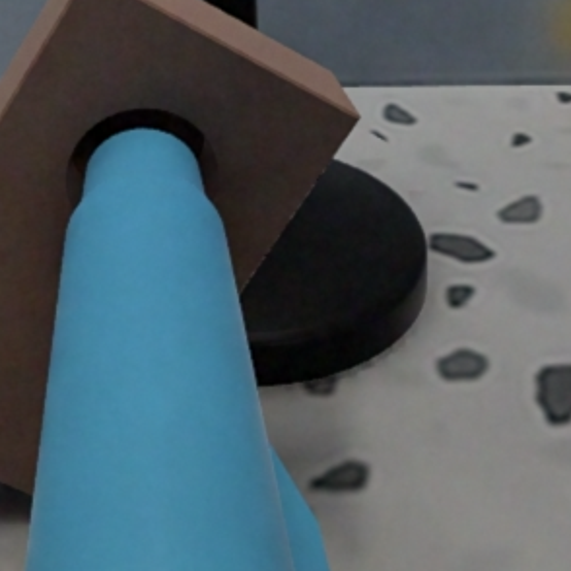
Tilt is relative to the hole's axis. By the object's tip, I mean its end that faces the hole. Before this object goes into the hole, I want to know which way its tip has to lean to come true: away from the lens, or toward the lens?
Away from the lens
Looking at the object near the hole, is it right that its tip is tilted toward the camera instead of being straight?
Yes
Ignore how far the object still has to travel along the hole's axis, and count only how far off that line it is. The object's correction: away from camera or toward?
Away from the camera.
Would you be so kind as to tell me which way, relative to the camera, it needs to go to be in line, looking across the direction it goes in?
Away from the camera
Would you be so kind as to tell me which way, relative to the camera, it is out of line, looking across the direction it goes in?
Toward the camera
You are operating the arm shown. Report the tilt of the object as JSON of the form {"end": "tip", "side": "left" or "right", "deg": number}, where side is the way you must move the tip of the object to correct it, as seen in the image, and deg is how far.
{"end": "tip", "side": "left", "deg": 3.6}
